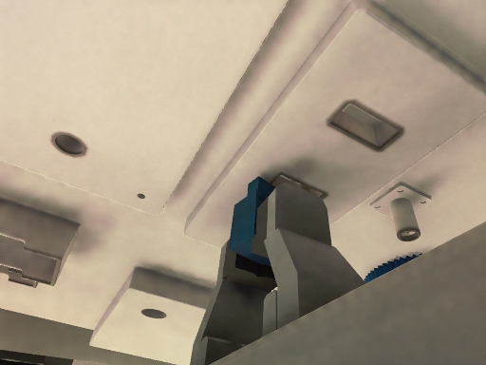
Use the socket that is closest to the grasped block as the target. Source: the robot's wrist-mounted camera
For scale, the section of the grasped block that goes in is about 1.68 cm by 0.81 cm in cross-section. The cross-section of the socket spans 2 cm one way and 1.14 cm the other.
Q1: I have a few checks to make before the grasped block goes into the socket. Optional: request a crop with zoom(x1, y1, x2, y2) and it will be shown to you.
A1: zoom(170, 110, 360, 300)
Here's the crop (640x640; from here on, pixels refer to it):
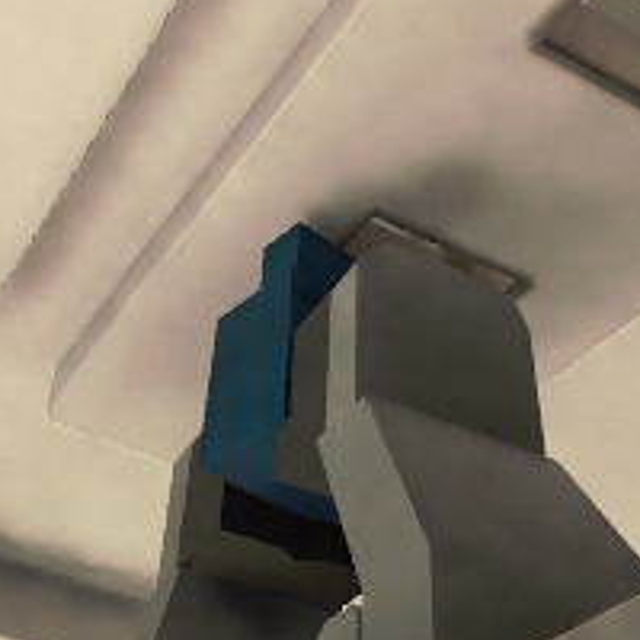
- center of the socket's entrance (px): (420, 279)
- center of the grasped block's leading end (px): (333, 275)
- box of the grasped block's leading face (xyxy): [264, 221, 407, 317]
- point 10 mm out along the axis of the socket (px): (422, 350)
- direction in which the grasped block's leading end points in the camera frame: [0.09, -0.74, 0.67]
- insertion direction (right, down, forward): [0.08, -0.74, 0.67]
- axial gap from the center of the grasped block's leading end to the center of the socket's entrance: 0.36 cm
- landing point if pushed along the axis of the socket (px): (334, 251)
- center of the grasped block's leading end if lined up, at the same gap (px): (421, 304)

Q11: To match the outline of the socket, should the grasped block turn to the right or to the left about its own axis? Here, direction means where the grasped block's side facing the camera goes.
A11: left

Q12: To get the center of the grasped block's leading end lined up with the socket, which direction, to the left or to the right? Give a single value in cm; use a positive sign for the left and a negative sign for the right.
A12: -0.96

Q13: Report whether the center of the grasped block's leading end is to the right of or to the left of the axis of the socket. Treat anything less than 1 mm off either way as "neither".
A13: left

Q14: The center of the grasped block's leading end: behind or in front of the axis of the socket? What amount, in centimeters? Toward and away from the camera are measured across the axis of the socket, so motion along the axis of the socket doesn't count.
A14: in front, 0.48 cm

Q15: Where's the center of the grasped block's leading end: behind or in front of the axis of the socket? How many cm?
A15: in front, 0.48 cm
